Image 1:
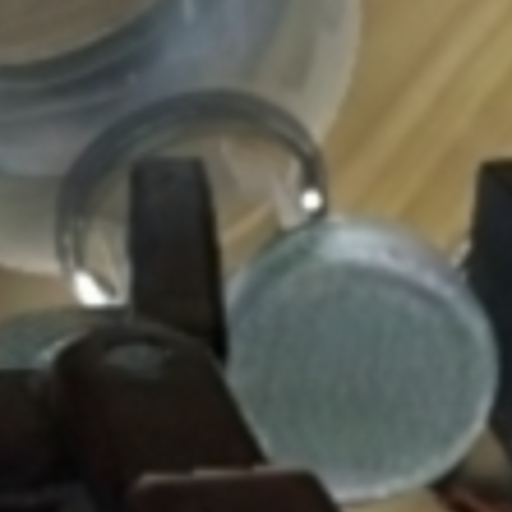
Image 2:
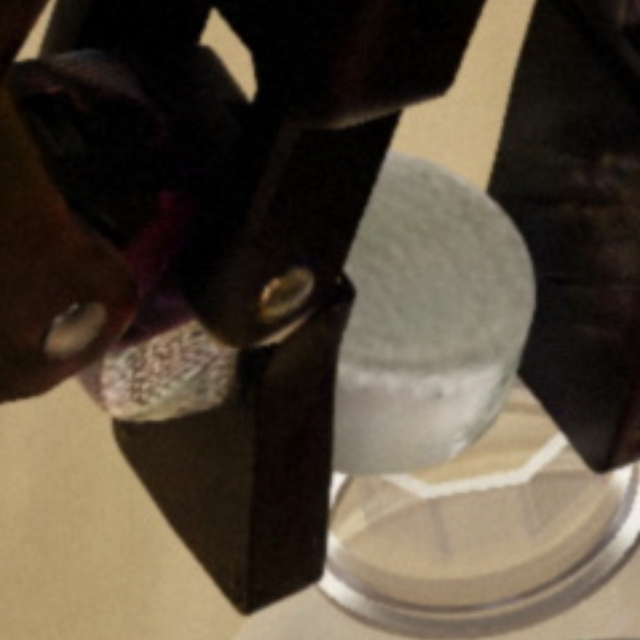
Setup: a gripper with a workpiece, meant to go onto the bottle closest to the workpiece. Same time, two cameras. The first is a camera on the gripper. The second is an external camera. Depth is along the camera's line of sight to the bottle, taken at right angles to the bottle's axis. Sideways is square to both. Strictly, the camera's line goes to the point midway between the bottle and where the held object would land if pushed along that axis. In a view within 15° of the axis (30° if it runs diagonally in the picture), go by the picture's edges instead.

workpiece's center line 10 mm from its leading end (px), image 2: [364, 266]
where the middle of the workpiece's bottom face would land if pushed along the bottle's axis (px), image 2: [378, 454]
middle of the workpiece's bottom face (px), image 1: [343, 340]
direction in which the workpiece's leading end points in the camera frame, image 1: [-0.05, -0.34, 0.94]
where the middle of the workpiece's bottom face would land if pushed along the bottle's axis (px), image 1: [301, 263]
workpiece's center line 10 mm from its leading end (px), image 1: [363, 390]
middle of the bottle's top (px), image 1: [221, 273]
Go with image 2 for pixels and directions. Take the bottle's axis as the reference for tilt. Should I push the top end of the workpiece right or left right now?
Left
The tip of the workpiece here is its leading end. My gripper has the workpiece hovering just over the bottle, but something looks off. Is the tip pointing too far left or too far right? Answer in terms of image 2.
Too far left.
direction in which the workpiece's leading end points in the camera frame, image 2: [-0.09, 0.62, 0.78]
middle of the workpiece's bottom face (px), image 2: [350, 348]
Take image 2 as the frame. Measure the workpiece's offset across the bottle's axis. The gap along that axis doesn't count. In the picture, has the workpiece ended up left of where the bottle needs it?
Yes
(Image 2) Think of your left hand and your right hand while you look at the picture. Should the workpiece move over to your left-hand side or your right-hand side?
It should move over to the right-hand side.
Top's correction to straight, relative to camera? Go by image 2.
9.4° away from the camera.
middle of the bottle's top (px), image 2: [467, 403]
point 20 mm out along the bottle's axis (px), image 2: [423, 224]
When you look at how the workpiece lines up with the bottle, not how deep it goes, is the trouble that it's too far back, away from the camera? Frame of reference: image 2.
No
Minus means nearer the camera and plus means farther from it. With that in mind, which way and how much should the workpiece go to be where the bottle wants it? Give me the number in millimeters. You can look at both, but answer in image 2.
+3.1 mm
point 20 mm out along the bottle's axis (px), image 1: [287, 409]
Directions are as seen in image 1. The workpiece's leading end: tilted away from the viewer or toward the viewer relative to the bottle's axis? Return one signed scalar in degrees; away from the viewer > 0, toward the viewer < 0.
17.8
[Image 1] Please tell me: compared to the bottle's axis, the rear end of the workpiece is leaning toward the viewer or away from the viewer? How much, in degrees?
toward, 17.8°
